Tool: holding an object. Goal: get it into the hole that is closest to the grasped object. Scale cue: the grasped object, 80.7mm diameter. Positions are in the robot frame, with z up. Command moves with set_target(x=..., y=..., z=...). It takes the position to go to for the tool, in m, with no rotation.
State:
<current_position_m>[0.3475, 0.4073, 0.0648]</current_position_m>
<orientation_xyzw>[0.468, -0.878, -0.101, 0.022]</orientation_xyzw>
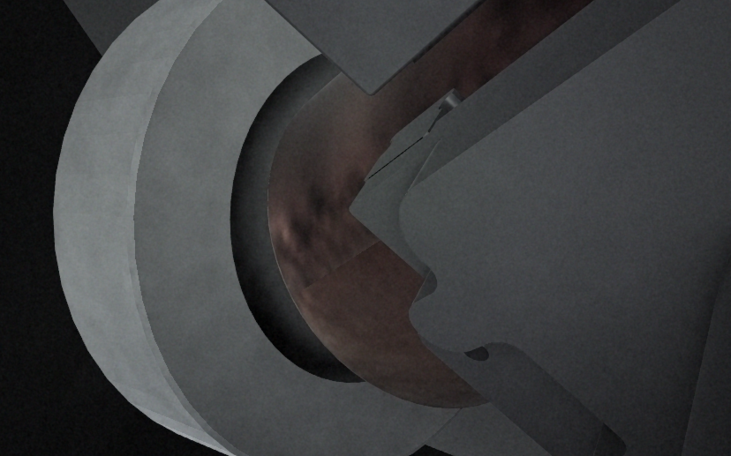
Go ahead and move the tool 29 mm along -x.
set_target(x=0.3185, y=0.4073, z=0.0648)
